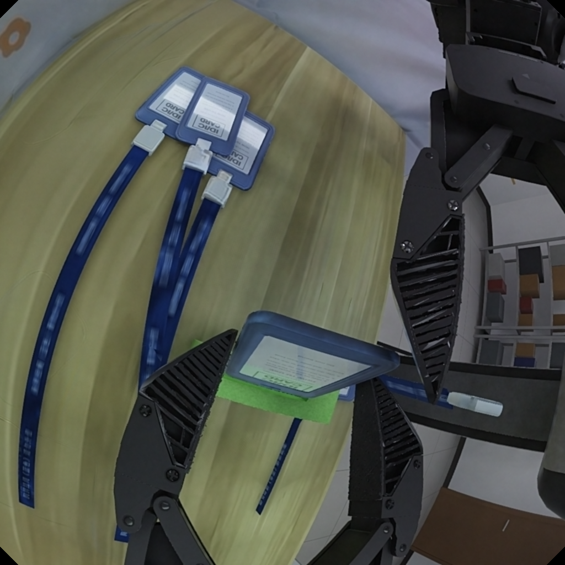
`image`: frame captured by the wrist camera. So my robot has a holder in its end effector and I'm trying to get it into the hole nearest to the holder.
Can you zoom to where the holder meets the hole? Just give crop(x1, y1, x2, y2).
crop(90, 265, 390, 565)
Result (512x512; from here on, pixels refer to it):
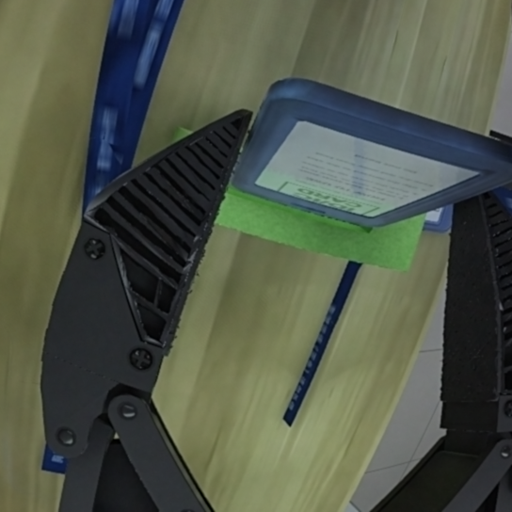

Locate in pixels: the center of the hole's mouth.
[297, 202]

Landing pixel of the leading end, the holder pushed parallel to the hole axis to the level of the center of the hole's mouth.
[303, 203]

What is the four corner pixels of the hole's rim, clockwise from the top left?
[220, 165], [377, 212], [370, 233], [213, 188]

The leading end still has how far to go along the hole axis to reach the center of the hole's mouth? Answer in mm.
Unclear from nearly end-on: probably 0 to 15 mm. A look from the side would help.

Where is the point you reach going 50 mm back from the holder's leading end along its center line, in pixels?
[340, 182]

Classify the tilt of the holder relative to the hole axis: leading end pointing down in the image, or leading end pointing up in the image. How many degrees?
Down, 19°

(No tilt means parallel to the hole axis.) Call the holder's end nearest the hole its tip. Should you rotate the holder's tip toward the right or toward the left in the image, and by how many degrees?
Toward the right, 5°

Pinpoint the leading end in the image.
[304, 205]

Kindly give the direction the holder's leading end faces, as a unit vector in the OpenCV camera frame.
[-0.28, 0.50, 0.82]
